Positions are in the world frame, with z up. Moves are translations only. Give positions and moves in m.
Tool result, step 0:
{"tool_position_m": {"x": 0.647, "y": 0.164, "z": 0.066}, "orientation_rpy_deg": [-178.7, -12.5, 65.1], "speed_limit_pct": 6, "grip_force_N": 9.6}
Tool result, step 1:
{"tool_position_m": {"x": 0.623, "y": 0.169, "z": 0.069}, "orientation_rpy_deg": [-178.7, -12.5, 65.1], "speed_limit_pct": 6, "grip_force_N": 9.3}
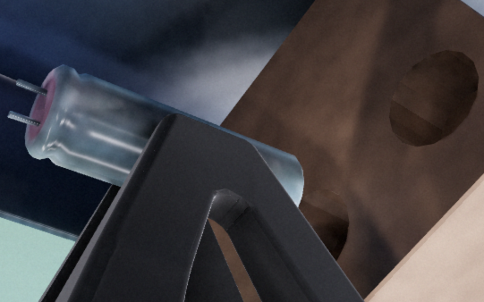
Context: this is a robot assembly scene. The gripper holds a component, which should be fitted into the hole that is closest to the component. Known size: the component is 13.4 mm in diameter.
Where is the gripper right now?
{"x": 0.623, "y": 0.169, "z": 0.069}

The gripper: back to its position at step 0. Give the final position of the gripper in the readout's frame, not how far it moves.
{"x": 0.647, "y": 0.164, "z": 0.066}
